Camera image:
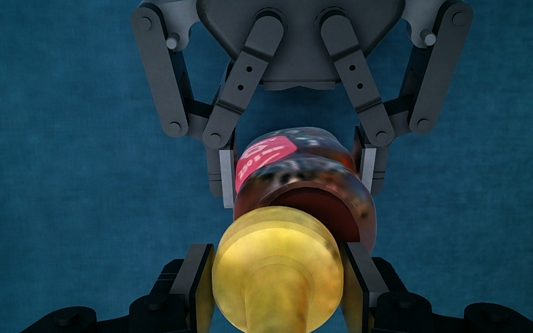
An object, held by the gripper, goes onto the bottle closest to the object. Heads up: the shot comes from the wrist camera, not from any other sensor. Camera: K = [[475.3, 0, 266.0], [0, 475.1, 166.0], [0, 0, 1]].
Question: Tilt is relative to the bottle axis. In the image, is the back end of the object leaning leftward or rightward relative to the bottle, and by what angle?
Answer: Leftward, 2°
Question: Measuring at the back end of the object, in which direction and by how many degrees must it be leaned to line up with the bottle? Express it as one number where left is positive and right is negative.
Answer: -2°
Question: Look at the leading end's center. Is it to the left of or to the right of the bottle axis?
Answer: left
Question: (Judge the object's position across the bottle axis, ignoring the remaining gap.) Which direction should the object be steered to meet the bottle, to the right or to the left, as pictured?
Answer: It should be steered to the right.
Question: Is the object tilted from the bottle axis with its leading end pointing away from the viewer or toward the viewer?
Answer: toward
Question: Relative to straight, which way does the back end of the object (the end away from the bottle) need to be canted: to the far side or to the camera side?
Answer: Camera side
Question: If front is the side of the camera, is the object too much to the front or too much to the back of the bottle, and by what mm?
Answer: Too much to the back, 1.3 mm.
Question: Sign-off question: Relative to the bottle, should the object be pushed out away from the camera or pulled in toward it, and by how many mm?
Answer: In toward the camera, 1.3 mm
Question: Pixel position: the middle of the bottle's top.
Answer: (308, 242)
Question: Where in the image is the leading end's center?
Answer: (277, 263)
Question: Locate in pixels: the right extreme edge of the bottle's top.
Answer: (360, 235)
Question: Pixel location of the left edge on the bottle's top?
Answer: (258, 250)
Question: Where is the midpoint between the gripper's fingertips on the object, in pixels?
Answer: (277, 278)
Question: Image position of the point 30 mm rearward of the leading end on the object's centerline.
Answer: (277, 313)
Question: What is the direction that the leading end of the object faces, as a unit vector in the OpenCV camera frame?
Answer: [0.02, -0.26, 0.96]
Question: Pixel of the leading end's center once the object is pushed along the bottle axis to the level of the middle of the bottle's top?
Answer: (276, 250)
